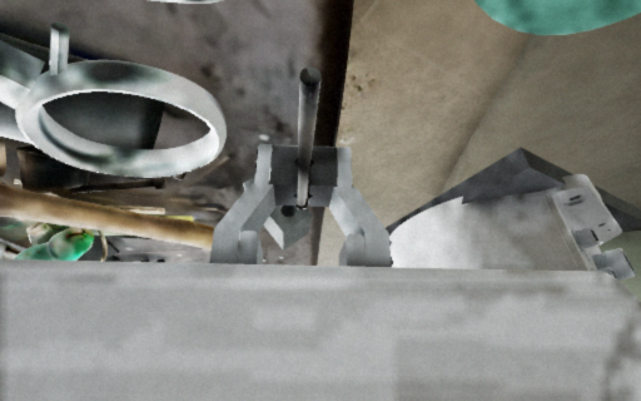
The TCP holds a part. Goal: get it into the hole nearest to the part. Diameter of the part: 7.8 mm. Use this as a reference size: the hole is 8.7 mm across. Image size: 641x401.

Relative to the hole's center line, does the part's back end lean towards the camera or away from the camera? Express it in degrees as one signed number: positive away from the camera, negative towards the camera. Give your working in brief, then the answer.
If it were straight, the part would be seen about 29° from end-on
It's seen about 12° from end-on
Its back end leans 29 - 12 = 17° towards the camera, so its leading end points away from the camera
Answer: -17

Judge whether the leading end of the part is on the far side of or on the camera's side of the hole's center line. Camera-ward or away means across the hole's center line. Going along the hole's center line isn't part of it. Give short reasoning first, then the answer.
Leading end at (301, 203), hole at (288, 210)
Gap along the axis ≈ 2.1 mm
Pushed straight in, it lands at (301, 205)
Its miss has a component of 5.2 px away from the camera
Scale that way ≈ 1.55 px/mm
Offset = 5.2 / 1.55 = 3.4 mm
Answer: far side

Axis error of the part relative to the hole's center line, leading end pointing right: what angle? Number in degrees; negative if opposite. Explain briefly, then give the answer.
Leading end at (301, 203)
50 mm back along its center line: (302, 180)
If it were straight, that would be at (304, 149)
The difference has a component of 0.8 px left
At about 2.27 px/mm, that's 0.8 / 2.27 = 0.4 mm
Its back end leans asin(0.4 / 50) = 0° that way
Answer: 0
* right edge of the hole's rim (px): (296, 210)
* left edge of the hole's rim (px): (280, 209)
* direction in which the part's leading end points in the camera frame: [-0.07, 0.21, 0.98]
